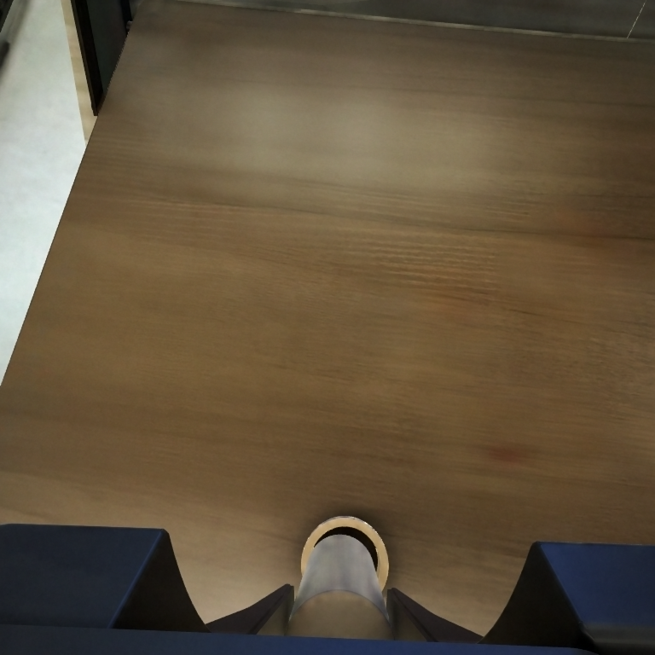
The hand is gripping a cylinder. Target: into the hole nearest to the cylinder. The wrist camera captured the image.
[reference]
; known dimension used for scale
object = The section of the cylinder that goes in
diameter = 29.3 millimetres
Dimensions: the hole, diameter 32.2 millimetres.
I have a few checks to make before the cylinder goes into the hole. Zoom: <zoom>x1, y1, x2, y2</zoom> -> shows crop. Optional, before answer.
<zoom>220, 465, 410, 655</zoom>
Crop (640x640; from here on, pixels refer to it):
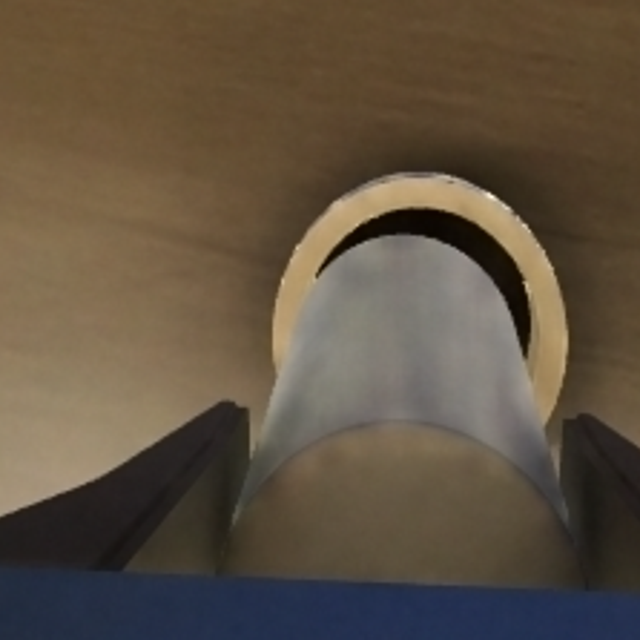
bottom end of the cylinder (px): (404,355)
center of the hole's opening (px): (419,335)
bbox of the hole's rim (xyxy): [302, 207, 538, 467]
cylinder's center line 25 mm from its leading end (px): (404,409)
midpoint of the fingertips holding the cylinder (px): (391,448)
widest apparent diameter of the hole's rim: 261 px
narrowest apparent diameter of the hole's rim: 236 px
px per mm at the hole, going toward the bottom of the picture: 8.0
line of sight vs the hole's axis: 8°
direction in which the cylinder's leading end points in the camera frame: [0.03, 0.25, 0.97]

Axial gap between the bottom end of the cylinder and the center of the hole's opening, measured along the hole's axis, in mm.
Can't tell exactly from nearly end-on: probably 0 to 25 mm. A side view would help.
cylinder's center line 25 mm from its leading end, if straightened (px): (404,391)
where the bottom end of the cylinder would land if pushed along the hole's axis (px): (404,338)

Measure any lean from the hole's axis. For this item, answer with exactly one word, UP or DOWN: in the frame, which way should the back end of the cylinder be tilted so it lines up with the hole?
UP

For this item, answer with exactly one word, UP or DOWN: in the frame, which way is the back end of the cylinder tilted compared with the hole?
DOWN

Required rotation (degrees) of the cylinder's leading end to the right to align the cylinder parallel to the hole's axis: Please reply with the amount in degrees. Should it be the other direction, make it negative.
0
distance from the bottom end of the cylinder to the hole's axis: 2 mm
